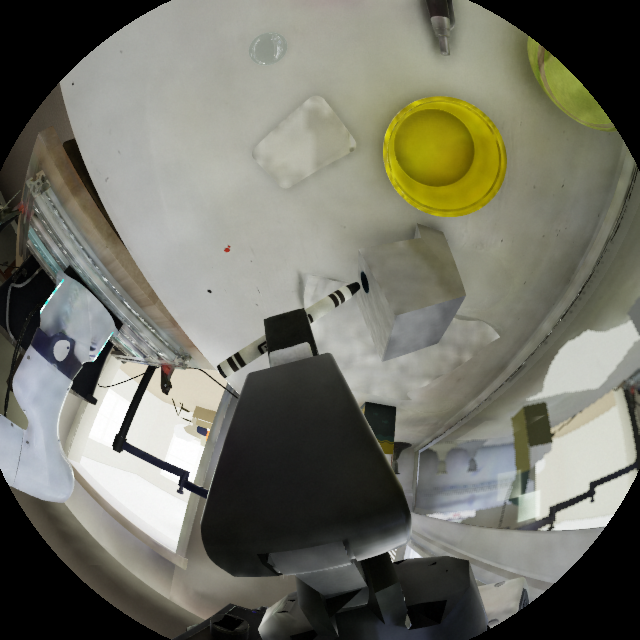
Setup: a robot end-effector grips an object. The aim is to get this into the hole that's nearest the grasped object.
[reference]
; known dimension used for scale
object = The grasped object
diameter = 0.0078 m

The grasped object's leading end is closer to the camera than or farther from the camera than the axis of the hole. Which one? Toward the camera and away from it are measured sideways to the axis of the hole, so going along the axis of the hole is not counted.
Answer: Farther
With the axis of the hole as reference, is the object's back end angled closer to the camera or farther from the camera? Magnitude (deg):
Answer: 16° closer
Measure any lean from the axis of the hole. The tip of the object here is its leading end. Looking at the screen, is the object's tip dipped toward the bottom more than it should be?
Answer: No
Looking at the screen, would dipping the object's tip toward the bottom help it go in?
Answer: Yes
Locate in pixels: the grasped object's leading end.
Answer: (358, 284)
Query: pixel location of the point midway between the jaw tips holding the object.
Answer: (287, 324)
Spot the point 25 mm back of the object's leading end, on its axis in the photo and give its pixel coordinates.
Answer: (323, 306)
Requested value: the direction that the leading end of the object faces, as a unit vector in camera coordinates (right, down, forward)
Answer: [0.80, -0.52, 0.31]
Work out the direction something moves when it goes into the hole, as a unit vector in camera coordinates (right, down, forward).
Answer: [0.96, -0.25, 0.07]
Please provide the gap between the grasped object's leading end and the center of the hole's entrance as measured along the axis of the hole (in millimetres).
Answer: 2.5
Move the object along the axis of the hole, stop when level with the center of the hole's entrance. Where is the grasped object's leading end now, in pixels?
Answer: (362, 283)
